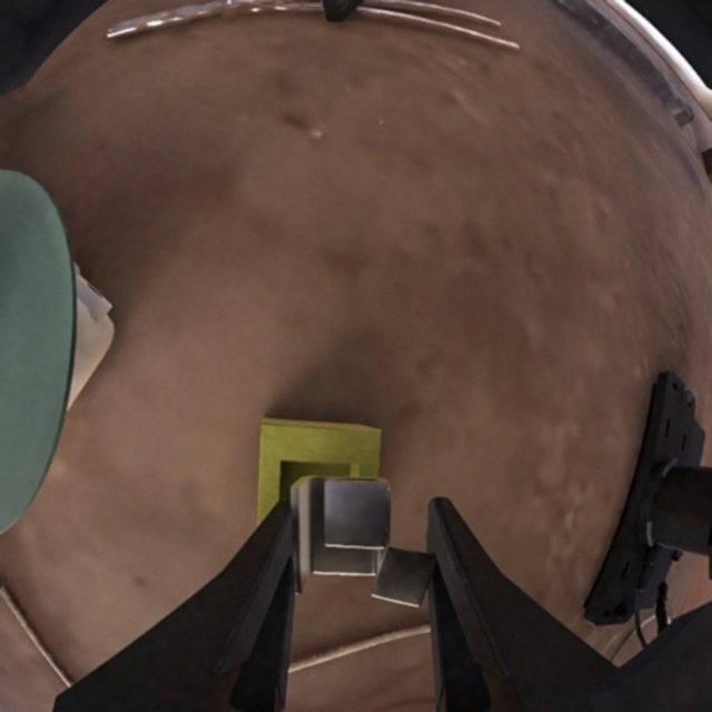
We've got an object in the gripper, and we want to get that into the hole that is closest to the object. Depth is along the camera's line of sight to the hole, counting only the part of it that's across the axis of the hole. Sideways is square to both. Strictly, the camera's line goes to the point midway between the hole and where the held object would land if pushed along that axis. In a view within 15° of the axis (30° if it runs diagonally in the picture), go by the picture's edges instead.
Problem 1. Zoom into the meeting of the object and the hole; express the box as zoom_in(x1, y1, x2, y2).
zoom_in(240, 420, 440, 620)
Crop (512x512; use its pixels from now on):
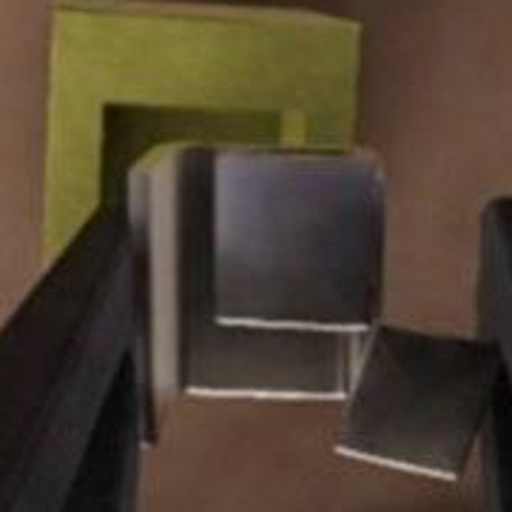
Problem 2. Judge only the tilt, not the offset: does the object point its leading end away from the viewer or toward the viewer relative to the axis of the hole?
away
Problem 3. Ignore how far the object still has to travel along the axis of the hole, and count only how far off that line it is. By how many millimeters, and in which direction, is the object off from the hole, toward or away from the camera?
4 mm away from the camera
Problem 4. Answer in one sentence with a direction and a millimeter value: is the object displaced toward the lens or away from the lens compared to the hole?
It is displaced 4 mm away from the lens.
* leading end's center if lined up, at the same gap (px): (216, 259)
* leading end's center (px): (264, 271)
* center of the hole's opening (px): (199, 226)
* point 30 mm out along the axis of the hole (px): (243, 309)
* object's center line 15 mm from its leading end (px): (256, 312)
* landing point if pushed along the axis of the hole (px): (242, 238)
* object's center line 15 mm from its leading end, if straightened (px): (295, 317)
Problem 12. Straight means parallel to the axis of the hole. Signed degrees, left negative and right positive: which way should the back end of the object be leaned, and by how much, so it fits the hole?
+12.5°
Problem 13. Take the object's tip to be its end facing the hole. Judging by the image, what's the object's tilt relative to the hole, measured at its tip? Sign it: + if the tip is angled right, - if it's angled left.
12.5°
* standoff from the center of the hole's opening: 14 mm
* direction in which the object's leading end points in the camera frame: [0.02, 0.17, 0.98]
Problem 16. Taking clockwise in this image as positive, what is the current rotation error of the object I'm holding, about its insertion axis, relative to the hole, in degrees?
-2.9°
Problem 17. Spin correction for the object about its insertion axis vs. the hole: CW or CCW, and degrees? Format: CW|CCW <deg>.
CW 2.9
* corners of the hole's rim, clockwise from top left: (102, 101), (305, 110), (289, 335), (94, 336)
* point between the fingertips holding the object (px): (314, 235)
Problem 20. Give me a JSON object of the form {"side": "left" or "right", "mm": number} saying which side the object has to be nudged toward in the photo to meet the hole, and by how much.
{"side": "left", "mm": 4}
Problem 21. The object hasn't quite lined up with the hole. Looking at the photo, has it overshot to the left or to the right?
It has overshot to the right.
